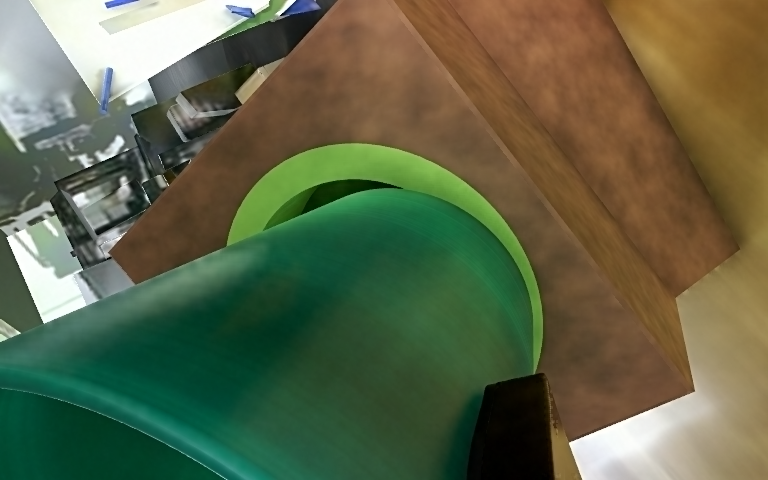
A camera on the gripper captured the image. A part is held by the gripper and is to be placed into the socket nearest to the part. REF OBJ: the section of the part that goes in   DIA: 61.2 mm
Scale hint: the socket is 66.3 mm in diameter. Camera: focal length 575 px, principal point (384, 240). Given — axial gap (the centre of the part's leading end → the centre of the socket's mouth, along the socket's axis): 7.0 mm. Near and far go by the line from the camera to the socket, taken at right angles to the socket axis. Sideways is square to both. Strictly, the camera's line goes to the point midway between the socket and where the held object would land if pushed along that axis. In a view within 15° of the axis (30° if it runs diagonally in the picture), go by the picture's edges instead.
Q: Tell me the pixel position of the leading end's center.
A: (404, 306)

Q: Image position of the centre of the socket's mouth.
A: (368, 311)

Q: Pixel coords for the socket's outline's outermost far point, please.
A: (309, 391)

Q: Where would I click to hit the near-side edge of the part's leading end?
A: (477, 215)

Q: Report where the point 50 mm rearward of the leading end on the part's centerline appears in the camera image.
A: (298, 464)

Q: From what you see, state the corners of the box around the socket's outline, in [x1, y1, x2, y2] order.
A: [251, 179, 504, 425]

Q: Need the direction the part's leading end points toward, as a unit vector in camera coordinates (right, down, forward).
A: [0.34, -0.36, 0.87]

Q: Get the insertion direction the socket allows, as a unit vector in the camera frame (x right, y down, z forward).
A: [0.35, -0.35, 0.87]

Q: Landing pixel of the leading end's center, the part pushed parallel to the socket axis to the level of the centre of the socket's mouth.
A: (414, 293)

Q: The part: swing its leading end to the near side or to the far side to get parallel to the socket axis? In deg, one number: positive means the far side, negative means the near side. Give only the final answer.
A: 0.7

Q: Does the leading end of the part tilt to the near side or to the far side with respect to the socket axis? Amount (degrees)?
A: Near side, 0.7°

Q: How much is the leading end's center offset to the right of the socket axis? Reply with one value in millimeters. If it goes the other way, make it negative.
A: 6

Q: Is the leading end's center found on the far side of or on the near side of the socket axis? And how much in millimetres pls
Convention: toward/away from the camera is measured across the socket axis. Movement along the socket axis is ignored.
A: Near side, 12 mm

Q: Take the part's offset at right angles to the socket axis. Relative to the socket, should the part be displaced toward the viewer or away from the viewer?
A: Away from the viewer

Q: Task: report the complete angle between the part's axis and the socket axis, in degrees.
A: 1.1°

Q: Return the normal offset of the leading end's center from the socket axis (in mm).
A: 13 mm
